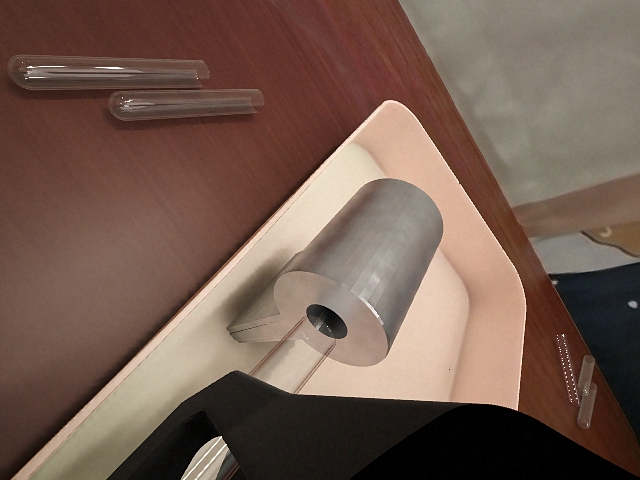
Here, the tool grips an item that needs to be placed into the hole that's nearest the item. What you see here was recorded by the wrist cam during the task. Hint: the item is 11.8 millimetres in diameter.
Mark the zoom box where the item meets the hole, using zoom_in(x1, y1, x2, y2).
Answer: zoom_in(250, 250, 420, 420)
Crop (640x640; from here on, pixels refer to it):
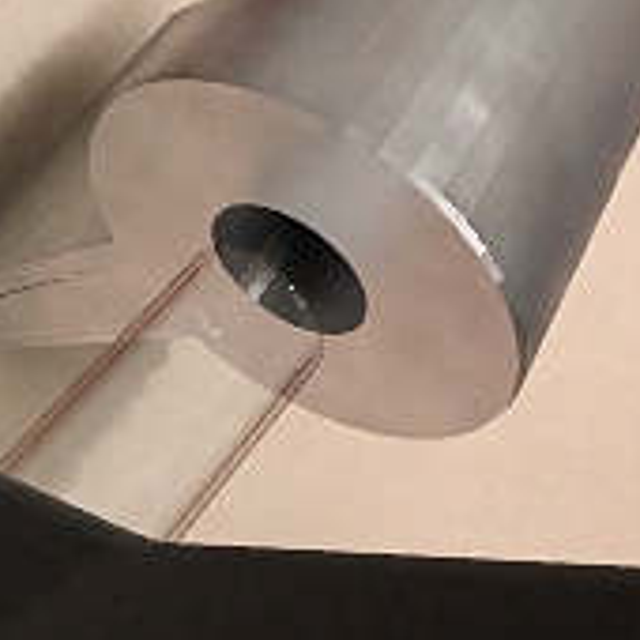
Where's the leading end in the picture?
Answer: [256, 310]
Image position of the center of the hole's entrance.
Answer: [287, 271]
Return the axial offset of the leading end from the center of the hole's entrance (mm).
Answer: 2.8
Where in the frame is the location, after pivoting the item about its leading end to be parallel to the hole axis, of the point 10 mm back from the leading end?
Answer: [181, 420]
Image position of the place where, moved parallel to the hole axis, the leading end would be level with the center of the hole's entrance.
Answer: [275, 282]
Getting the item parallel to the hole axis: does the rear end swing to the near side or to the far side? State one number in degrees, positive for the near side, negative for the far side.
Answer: -5
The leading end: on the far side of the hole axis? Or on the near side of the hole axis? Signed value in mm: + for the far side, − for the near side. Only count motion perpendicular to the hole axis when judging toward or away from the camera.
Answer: +2.3
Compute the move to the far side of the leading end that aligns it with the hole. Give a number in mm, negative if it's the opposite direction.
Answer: -2.3
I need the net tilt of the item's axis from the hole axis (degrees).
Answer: 8
